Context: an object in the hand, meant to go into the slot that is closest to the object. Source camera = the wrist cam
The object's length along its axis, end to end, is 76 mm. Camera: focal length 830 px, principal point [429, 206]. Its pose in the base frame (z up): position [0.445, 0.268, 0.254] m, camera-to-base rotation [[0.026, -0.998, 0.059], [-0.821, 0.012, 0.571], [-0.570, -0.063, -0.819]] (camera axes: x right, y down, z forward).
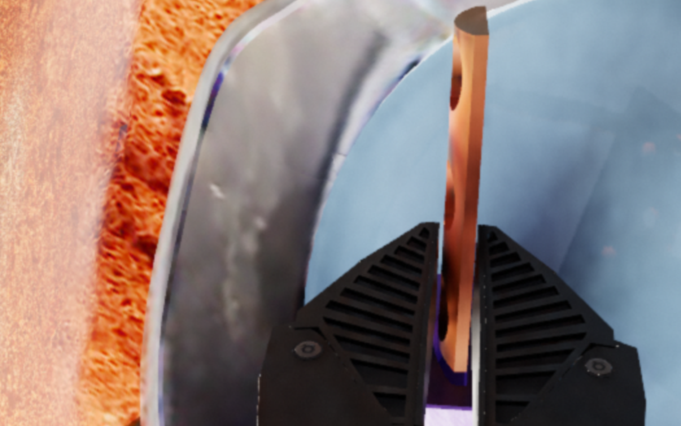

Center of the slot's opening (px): [450, 333]
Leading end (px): [452, 333]
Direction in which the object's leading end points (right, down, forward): [-0.03, 0.93, 0.36]
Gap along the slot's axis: 2.2 mm
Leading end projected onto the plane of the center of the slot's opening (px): [451, 340]
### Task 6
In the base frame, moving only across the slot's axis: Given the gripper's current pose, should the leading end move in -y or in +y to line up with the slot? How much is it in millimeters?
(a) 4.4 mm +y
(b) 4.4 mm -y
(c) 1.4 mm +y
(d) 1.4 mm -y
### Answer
c
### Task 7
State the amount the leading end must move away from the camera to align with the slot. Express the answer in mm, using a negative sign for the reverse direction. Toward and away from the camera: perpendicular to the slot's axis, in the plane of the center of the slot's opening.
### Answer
+2.5
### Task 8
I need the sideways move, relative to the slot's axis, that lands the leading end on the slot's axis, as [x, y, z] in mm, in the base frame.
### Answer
[1.4, 1.4, -1.5]
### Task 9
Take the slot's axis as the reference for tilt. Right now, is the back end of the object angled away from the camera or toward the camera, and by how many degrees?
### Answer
Away from the camera, 10 degrees
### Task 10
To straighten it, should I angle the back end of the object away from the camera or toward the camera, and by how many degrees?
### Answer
Toward the camera, 10 degrees
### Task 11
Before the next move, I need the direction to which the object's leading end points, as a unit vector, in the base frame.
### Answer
[-0.91, 0.24, -0.34]
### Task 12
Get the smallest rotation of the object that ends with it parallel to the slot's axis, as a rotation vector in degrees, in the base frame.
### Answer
[0, -8, -6]
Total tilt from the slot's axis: 10°
